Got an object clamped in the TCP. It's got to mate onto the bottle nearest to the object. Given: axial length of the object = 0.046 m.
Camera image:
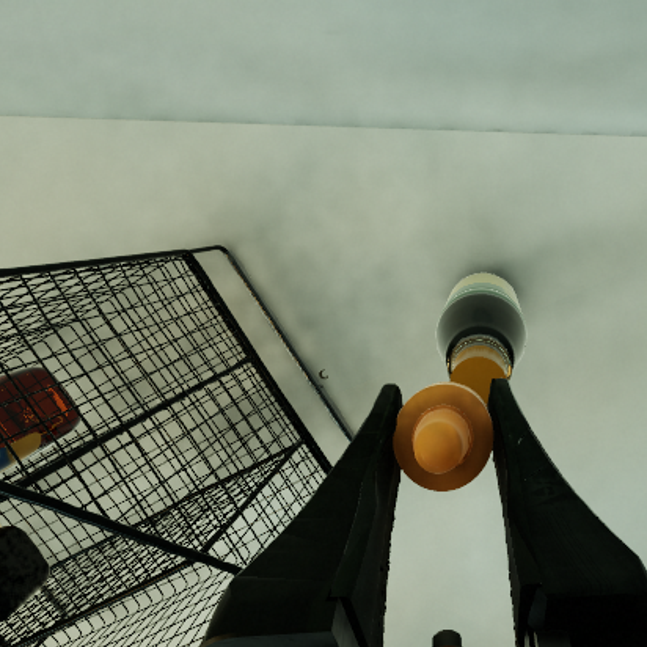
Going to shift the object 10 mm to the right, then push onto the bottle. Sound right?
Not yet. Swing the object's rear end 25° further from the camera, pivoting on its leading end. Then make that move, and slide it straight on.
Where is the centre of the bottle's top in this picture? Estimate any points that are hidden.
[478, 384]
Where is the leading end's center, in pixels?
[445, 429]
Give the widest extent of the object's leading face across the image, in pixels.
100 px
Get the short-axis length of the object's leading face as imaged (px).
93 px
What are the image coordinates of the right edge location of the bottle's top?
[507, 387]
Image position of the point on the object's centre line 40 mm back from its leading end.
[440, 447]
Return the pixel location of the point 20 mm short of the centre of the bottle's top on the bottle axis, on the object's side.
[476, 406]
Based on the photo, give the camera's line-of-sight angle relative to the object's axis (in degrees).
6°
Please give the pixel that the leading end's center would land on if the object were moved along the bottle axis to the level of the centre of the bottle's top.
[455, 379]
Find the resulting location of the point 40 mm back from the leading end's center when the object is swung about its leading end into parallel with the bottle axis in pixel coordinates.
[428, 519]
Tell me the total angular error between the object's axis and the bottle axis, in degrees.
25°
